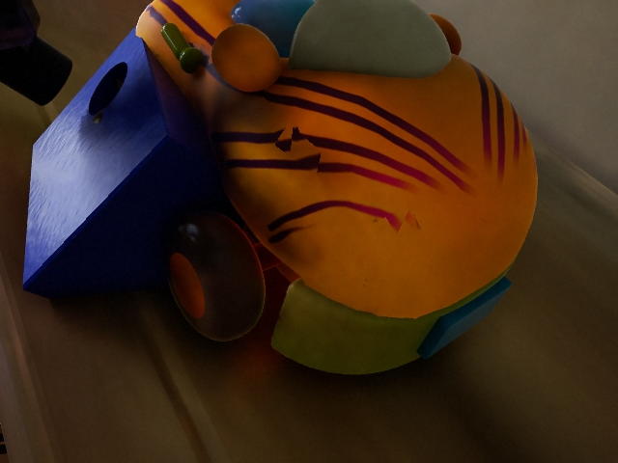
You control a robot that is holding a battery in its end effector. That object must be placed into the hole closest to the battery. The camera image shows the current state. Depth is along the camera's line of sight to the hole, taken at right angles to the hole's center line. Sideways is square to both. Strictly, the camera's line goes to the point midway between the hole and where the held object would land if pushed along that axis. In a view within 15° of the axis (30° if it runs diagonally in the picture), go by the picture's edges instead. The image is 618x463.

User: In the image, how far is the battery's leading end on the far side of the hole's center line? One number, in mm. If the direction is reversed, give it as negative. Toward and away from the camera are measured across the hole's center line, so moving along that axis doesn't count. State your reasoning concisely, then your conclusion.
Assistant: Leading end at (56, 83), hole at (107, 88)
Gap along the axis ≈ 9.0 mm
Pushed straight in, it lands at (89, 103)
Its miss has a component of 6.6 px away from the camera
Scale that way ≈ 1.28 px/mm
Offset = 6.6 / 1.28 = 5.2 mm
Final answer: +5.2

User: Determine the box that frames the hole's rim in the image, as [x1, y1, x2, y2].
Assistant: [88, 62, 127, 115]

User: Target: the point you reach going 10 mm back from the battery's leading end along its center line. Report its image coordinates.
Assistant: (17, 57)

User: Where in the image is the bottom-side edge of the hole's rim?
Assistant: (90, 114)

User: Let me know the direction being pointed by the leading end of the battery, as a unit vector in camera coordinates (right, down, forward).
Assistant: [0.60, 0.41, 0.69]

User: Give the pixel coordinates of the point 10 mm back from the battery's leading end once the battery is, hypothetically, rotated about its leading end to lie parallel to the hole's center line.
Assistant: (16, 57)
